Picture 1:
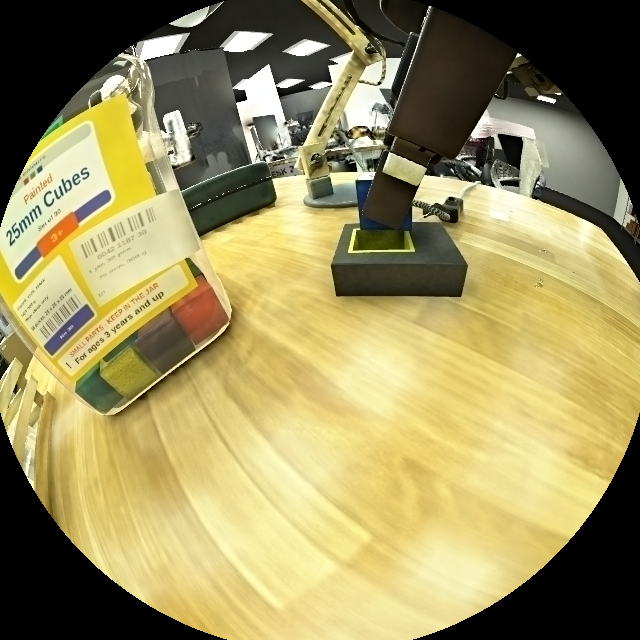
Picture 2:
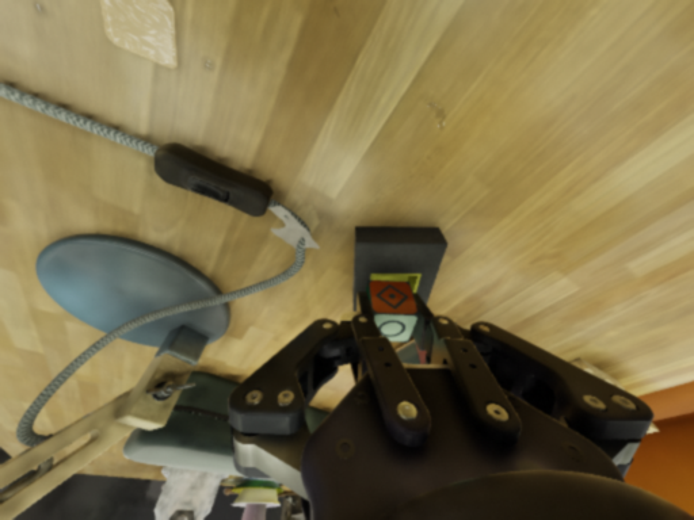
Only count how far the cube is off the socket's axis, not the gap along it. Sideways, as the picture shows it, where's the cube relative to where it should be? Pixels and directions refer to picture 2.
Too far left
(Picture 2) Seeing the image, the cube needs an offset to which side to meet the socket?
The right
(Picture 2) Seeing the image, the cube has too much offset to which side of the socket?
The left
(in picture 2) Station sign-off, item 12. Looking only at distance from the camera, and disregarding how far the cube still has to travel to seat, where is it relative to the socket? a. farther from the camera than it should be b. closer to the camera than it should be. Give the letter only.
b
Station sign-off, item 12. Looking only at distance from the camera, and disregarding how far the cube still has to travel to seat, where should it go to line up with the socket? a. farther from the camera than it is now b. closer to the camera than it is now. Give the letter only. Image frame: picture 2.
a
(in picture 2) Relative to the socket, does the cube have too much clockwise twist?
Yes.
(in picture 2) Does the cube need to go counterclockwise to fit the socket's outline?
Yes
